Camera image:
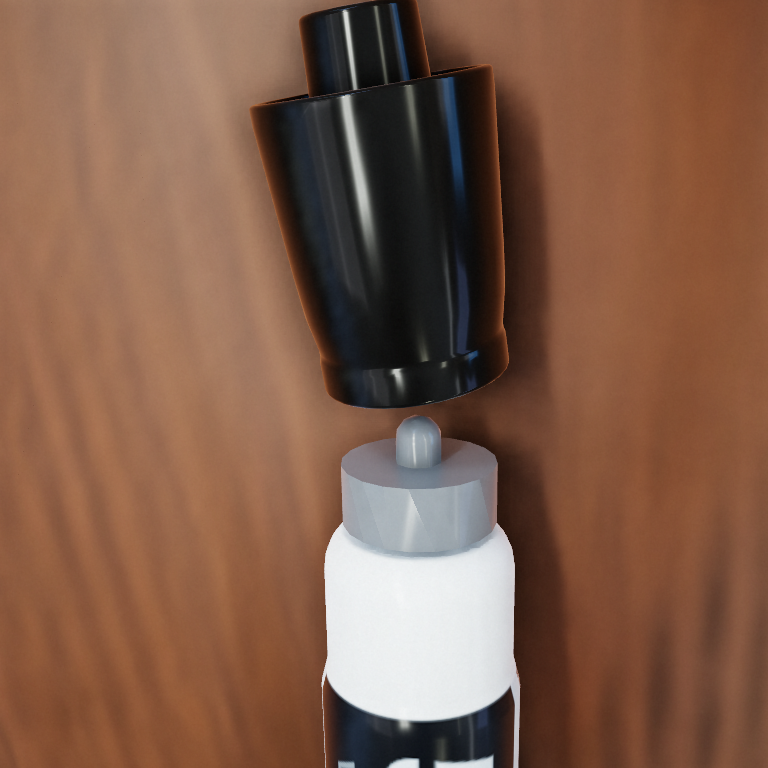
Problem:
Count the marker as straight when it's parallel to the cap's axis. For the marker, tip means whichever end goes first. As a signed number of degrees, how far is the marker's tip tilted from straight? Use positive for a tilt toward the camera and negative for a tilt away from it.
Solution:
-4.6°

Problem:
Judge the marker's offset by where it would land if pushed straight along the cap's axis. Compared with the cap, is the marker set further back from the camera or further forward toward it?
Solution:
Further forward

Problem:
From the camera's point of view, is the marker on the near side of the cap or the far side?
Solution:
The near side.

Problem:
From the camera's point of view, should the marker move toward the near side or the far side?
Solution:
Toward the far side.

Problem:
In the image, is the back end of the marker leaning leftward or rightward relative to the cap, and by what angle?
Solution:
Leftward, 8.4°

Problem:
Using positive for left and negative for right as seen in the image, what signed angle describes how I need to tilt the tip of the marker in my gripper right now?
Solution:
8.4°
